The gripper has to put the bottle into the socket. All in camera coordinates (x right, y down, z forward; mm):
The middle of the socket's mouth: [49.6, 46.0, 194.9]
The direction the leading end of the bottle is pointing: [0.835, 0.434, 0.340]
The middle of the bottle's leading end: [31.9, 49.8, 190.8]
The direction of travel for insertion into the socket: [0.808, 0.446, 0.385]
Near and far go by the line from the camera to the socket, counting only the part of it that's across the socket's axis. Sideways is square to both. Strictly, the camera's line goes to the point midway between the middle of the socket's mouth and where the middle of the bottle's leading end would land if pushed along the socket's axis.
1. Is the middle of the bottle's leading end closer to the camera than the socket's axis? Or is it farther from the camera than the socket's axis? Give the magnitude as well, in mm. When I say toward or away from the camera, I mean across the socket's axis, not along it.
farther, 3.1 mm
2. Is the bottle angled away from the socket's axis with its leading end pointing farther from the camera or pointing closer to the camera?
closer
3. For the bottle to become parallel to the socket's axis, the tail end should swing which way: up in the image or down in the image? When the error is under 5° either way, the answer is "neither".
neither
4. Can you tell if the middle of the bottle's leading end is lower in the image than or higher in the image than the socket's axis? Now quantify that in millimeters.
lower, 11.6 mm
